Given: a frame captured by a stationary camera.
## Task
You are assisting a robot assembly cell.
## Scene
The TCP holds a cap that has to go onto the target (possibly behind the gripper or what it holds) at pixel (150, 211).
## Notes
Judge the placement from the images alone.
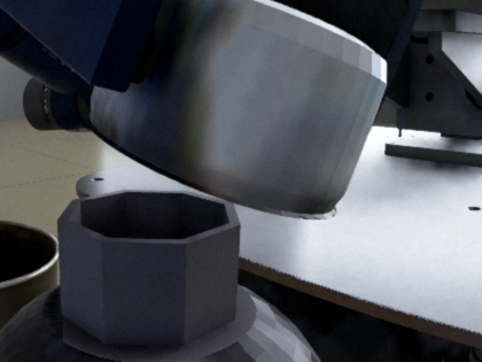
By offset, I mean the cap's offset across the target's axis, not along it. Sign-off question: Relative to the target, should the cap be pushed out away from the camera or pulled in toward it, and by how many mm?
Out away from the camera, 10.9 mm

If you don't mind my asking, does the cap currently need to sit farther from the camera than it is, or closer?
farther

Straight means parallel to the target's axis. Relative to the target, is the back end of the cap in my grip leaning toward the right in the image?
Yes

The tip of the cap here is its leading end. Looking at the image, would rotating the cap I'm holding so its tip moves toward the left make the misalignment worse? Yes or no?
Yes

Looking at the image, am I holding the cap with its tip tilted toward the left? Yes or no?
Yes

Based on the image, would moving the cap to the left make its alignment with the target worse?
No
